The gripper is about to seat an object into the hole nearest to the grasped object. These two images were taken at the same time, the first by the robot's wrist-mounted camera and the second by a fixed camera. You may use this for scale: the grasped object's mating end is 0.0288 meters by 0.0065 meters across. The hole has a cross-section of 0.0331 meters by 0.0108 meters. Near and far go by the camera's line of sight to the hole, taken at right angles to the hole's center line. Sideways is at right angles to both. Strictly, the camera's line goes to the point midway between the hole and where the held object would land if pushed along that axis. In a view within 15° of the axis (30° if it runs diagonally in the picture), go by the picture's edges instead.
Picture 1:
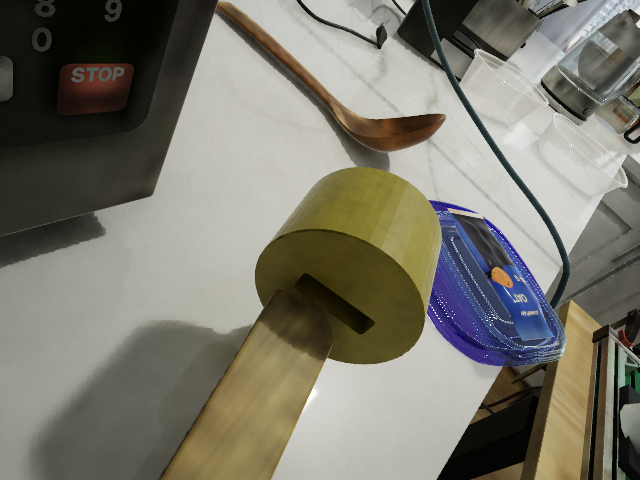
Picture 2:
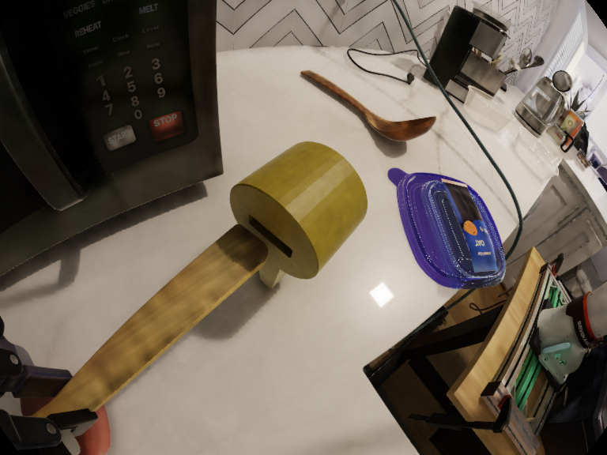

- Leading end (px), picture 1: [308, 309]
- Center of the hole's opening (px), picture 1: [334, 304]
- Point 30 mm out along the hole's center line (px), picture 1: [304, 367]
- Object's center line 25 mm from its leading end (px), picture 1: [281, 356]
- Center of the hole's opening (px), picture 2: [269, 236]
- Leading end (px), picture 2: [257, 238]
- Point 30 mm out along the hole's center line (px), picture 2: [229, 272]
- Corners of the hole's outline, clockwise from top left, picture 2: [248, 213], [292, 250], [290, 258], [248, 223]
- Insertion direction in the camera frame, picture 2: [0.63, -0.61, 0.49]
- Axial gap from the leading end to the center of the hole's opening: 3 mm
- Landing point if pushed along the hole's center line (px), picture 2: [260, 235]
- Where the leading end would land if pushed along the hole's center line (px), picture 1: [311, 304]
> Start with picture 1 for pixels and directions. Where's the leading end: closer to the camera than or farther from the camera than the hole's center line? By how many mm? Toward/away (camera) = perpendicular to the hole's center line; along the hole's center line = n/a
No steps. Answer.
6 mm farther
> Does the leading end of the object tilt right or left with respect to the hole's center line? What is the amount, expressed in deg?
1° right
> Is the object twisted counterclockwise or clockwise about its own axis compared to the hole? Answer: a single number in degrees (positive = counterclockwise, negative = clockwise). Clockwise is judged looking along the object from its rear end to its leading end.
-1
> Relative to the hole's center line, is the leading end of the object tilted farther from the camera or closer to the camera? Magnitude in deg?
3° farther
